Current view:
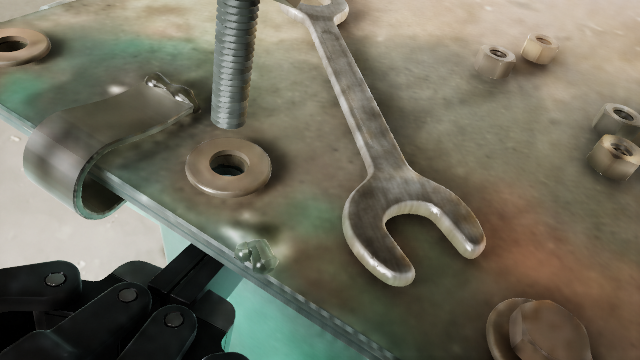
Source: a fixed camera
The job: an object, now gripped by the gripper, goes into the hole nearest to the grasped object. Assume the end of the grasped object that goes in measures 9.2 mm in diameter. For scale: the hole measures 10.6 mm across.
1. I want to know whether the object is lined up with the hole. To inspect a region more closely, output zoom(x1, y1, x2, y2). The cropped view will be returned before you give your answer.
zoom(130, 0, 350, 220)
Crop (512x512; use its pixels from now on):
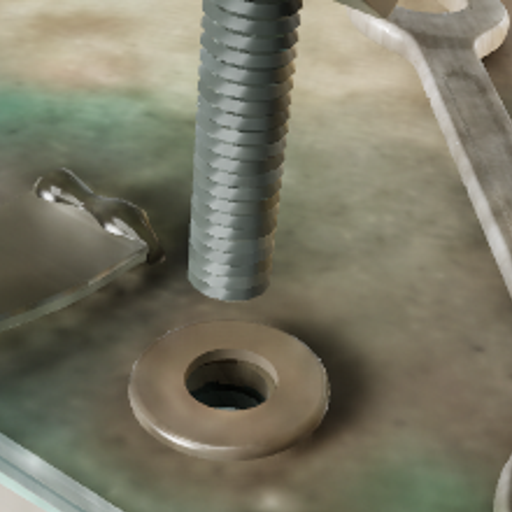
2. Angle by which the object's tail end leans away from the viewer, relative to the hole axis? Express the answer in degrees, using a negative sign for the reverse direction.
1
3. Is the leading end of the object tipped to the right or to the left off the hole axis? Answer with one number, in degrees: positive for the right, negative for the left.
-3
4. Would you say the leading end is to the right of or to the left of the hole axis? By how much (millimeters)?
left, 0.5 mm
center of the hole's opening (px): (231, 379)
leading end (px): (228, 281)
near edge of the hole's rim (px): (230, 411)
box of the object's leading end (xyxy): [187, 257, 269, 306]
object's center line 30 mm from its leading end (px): (251, 20)
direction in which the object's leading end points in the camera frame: [-0.21, 0.72, 0.67]
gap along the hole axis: 14.5 mm
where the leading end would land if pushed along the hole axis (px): (227, 377)
